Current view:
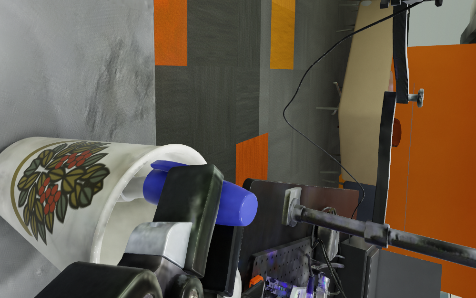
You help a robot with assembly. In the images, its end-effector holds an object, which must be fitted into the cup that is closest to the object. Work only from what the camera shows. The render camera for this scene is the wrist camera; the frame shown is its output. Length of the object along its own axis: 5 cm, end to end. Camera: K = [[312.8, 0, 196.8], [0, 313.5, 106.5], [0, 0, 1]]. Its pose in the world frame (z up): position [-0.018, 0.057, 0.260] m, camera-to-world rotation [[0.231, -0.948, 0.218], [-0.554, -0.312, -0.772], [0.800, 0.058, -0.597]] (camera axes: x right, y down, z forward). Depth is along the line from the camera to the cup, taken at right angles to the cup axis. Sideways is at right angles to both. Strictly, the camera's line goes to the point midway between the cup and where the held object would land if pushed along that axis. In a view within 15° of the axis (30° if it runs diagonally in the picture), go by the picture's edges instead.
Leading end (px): (157,184)
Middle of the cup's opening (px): (168,232)
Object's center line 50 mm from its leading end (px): (249,210)
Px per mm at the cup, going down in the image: 2.1
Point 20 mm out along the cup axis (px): (200,244)
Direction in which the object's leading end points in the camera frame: [-0.76, -0.02, 0.65]
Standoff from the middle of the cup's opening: 0.37 cm
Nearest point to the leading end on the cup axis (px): (174,234)
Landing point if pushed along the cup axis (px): (151,183)
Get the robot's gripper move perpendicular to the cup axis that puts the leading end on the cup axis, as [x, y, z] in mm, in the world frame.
[-22.4, -22.1, 0.0]
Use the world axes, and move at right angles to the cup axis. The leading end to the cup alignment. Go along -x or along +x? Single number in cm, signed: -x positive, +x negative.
2.24
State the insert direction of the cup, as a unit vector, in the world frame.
[0.00, 0.00, -1.00]
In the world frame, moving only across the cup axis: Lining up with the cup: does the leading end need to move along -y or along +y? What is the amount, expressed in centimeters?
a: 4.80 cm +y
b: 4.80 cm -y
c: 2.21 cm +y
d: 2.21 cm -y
d
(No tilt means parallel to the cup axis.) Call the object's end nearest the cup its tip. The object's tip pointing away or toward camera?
away
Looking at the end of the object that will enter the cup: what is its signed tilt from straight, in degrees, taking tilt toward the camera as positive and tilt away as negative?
-4°
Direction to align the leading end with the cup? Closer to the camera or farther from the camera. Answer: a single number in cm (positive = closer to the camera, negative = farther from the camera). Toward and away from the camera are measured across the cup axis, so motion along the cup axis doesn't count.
-2.51
